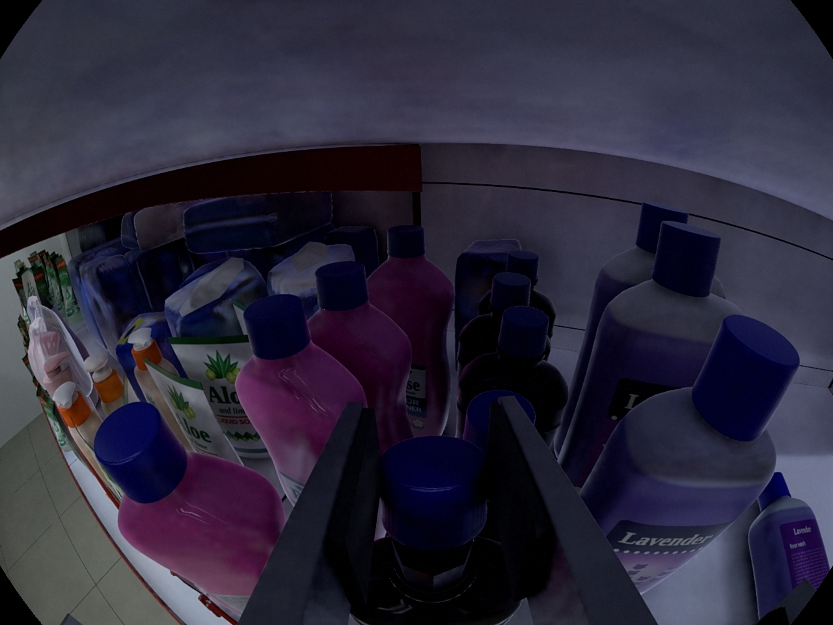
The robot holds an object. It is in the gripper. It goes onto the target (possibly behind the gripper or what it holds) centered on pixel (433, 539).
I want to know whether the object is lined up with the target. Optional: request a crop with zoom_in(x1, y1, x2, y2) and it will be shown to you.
zoom_in(350, 410, 550, 610)
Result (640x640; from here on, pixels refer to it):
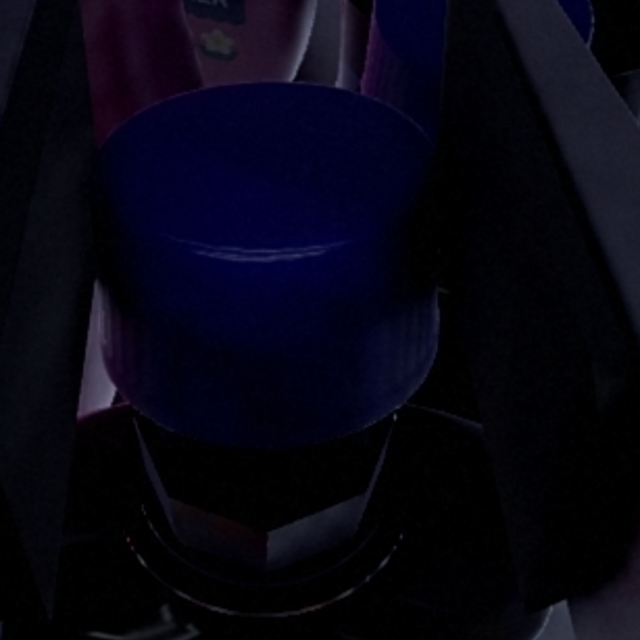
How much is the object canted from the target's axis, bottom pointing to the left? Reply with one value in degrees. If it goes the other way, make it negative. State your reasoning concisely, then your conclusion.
Bottom at [269, 335]
10 mm back along its center line: [267, 244]
If it were straight, that would be at [270, 277]
The difference has a component of 3.6 px to the left
At about 12.66 px/mm, that's 3.6 / 12.66 = 0.3 mm
Its rear end leans asin(0.3 / 10) = 2° that way, so its bottom points to the right
So: -2
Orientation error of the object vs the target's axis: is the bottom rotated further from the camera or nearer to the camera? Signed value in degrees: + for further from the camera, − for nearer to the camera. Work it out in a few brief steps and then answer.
Bottom at [269, 335]
10 mm back along its center line: [267, 244]
If it were straight, that would be at [270, 277]
The difference has a component of 37.2 px further from the camera
At about 10.23 px/mm, that's 37.2 / 10.23 = 3.6 mm
Its rear end leans asin(3.6 / 10) = 21° that way, so its bottom points nearer to the camera
So: -21
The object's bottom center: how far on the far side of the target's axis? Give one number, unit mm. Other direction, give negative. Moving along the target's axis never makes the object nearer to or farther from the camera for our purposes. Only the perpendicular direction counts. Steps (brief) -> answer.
Bottom at [269, 335], target at [266, 412]
Gap along the axis ≈ 7.6 mm
Pushed straight on, it lands at [268, 372]
Its miss has a component of 40.2 px further from the camera
Scale that way ≈ 9.52 px/mm
Offset = 40.2 / 9.52 = 4.2 mm
So: 4.2
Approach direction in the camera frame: [0.03, 0.89, 0.46]
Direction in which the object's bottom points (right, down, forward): [0.04, 0.99, 0.10]
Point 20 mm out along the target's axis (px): [267, 307]
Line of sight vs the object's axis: 49°
